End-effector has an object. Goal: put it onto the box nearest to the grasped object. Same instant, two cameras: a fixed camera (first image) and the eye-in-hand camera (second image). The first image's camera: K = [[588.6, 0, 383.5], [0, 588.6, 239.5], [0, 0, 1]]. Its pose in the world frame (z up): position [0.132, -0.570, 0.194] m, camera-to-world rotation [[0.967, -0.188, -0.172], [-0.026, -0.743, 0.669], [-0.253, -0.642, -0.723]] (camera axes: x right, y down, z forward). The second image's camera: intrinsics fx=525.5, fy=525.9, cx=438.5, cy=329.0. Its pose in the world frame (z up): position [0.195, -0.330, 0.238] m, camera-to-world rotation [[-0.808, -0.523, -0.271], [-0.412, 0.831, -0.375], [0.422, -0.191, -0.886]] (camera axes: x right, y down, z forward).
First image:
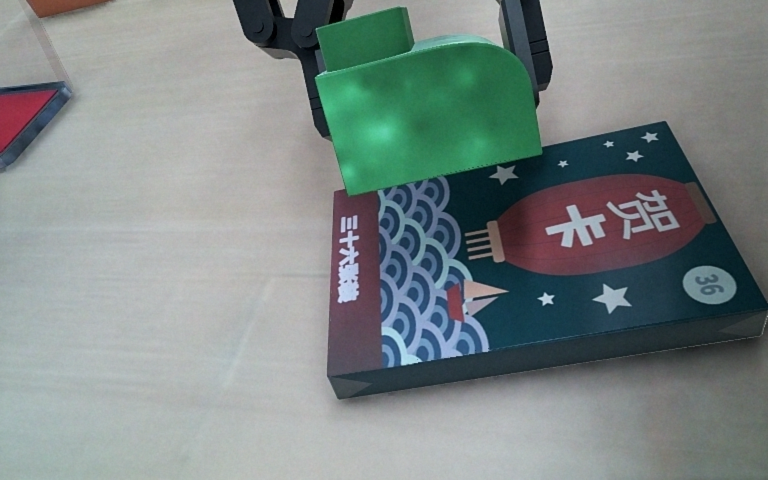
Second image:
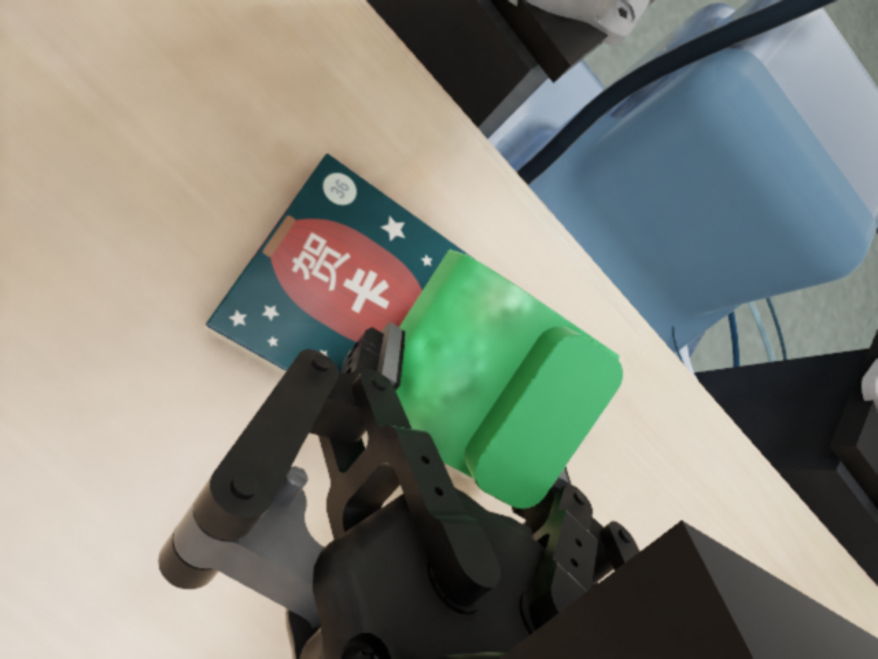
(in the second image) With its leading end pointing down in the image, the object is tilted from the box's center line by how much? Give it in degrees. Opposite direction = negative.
-16
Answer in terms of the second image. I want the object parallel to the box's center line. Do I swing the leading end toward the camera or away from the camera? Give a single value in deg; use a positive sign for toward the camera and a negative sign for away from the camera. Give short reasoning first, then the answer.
Leading end at (470, 357)
50 mm back along its center line: (510, 399)
If it were straight, that would be at (545, 334)
The difference has a component of 47.7 px toward the camera
At about 2.66 px/mm, that's 47.7 / 2.66 = 17.9 mm
Its back end leans asin(17.9 / 50) = 21° that way, so its leading end points away from the camera
Answer: 21
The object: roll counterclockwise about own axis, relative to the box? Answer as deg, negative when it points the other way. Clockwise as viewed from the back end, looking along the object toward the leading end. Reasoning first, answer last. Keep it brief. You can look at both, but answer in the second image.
Across its leading end, its midline runs from (427, 421) to (513, 292)
Matched to the box, that would run from (426, 421) to (514, 292)
So it's rolled about 1° counterclockwise
Answer: 1
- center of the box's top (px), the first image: (510, 237)
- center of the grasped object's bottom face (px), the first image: (441, 154)
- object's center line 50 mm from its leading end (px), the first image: (410, 10)
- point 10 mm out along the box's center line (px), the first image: (507, 220)
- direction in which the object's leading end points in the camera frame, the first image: [0.24, 0.91, 0.34]
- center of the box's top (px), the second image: (412, 321)
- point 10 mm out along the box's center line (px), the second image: (420, 317)
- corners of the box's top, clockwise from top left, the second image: (325, 150), (564, 319), (497, 491), (203, 325)
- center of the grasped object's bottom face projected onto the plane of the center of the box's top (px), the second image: (432, 368)
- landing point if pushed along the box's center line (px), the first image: (457, 220)
